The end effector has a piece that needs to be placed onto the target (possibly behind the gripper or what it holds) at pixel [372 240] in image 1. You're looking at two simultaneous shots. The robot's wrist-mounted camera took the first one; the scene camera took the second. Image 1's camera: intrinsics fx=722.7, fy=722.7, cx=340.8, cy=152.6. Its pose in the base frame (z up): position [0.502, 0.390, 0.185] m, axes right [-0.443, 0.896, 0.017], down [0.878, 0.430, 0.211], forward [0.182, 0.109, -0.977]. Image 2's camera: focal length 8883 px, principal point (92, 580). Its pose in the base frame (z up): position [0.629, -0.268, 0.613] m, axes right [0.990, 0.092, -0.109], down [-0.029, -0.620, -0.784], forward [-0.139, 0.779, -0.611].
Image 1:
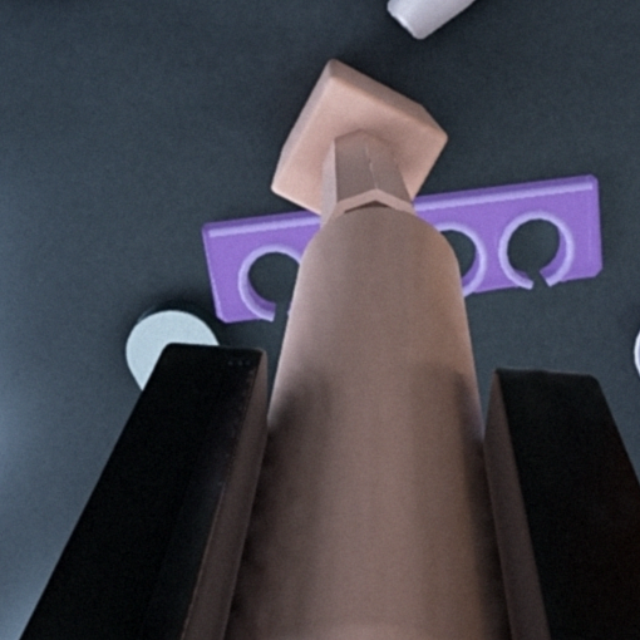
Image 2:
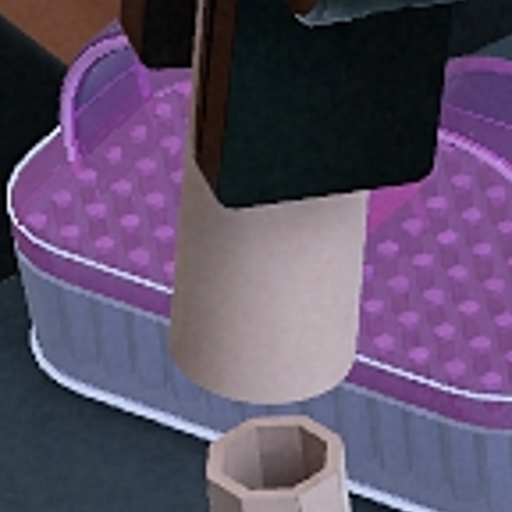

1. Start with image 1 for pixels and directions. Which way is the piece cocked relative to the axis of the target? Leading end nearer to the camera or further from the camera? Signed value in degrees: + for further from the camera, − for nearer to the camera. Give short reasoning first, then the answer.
If it were straight, the piece would be seen about 23° from end-on
It's seen about 30° from end-on
Its tail end leans 30 - 23 = 7° further from the camera, so its leading end points nearer to the camera
Answer: -7

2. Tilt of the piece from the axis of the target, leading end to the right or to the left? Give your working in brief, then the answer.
Leading end at (378, 280)
30 mm back along its center line: (372, 492)
If it were straight, that would be at (407, 442)
The difference has a component of 43.5 px to the left
At about 13.91 px/mm, that's 43.5 / 13.91 = 3.1 mm
Its tail end leans asin(3.1 / 30) = 6° that way, so its leading end points to the right
Answer: right

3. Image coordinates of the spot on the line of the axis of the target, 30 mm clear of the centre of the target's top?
(393, 350)

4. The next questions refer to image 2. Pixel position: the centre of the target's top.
(274, 457)

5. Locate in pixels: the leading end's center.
(261, 345)

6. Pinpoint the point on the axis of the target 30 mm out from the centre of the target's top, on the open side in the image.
(243, 204)

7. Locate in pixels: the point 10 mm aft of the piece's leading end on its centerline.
(269, 261)

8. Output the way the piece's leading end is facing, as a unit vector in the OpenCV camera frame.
[-0.05, 0.77, 0.63]

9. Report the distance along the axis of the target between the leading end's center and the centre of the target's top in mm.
13.5 mm

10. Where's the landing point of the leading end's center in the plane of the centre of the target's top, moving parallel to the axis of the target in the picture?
(275, 458)

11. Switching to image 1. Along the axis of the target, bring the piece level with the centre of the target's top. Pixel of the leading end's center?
(371, 240)
